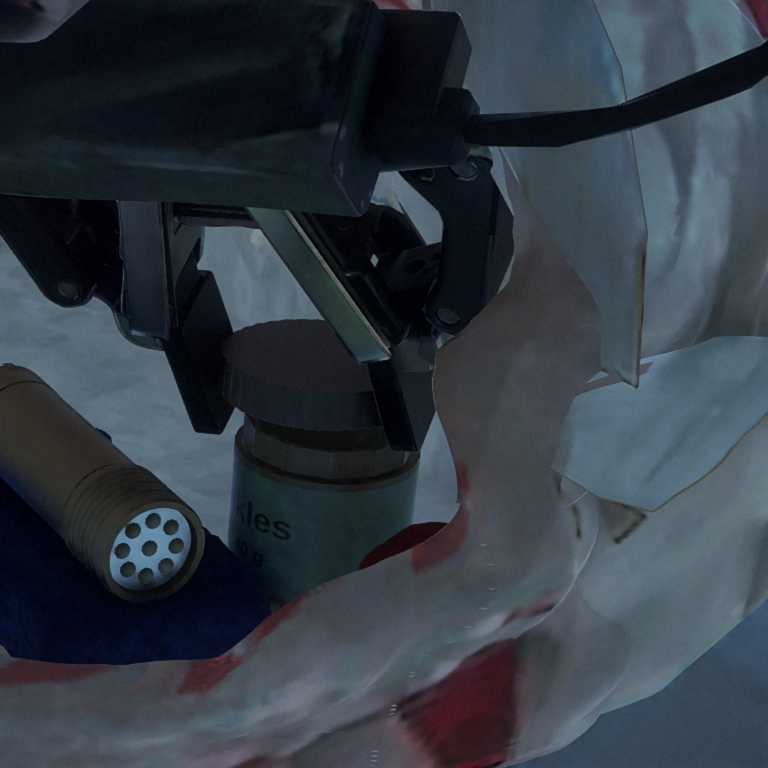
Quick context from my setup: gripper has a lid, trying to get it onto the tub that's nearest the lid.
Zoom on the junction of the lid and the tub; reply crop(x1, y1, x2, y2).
crop(140, 250, 510, 620)
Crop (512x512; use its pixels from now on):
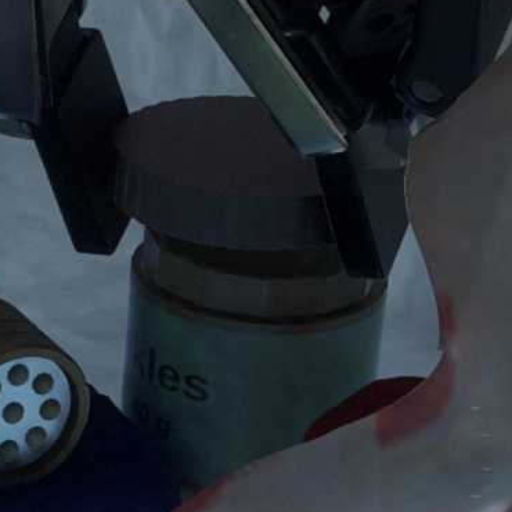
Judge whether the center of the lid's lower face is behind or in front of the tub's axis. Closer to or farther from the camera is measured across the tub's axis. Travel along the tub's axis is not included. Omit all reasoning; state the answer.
In front
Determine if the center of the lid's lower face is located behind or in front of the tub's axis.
In front
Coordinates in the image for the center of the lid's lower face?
(244, 196)
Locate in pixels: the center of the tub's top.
(263, 231)
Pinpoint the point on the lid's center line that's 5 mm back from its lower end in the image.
(246, 170)
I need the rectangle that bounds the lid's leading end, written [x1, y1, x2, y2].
[109, 144, 380, 251]
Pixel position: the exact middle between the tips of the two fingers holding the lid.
(249, 237)
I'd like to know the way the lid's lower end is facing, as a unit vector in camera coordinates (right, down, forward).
[-0.09, 0.92, 0.38]
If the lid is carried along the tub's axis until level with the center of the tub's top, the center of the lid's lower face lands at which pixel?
(240, 239)
